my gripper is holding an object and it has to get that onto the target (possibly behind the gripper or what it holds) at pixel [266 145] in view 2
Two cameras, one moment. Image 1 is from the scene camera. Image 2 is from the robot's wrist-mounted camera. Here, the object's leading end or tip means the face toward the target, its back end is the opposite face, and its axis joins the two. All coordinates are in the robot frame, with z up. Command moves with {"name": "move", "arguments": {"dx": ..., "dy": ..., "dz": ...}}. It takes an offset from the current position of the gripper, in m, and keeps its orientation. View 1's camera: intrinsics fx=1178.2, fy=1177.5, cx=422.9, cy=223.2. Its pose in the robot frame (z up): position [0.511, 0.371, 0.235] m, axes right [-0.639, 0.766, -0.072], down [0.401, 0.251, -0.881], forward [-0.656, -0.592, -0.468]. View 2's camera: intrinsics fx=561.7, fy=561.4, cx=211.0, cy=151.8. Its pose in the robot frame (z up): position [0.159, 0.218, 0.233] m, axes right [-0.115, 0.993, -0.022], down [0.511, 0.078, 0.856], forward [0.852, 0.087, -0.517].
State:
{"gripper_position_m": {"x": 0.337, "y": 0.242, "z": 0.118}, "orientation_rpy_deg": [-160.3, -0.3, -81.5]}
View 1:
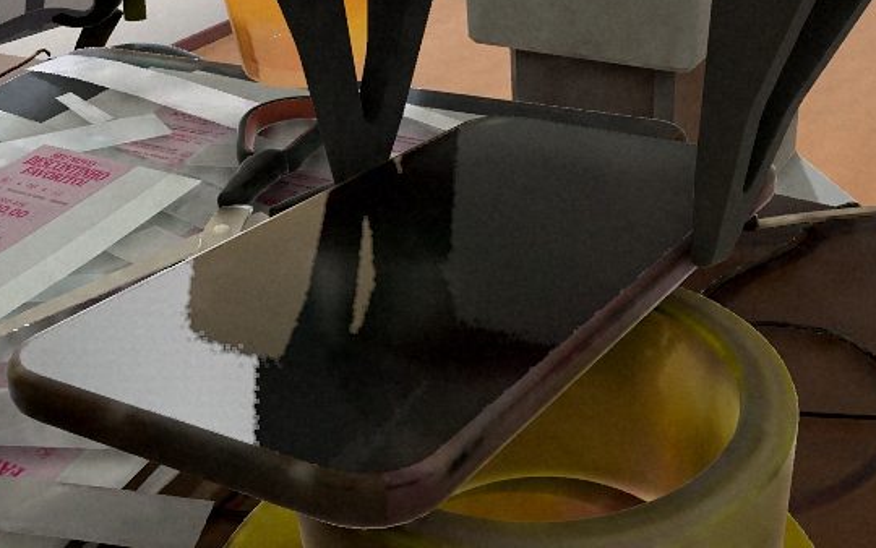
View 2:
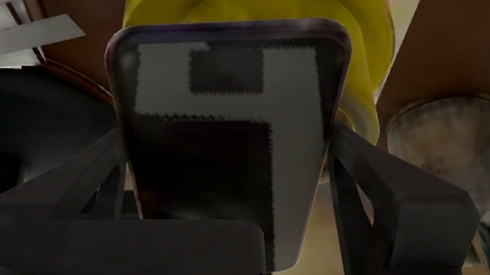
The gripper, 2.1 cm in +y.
{"name": "move", "arguments": {"dx": 0.000, "dy": 0.021, "dz": 0.000}}
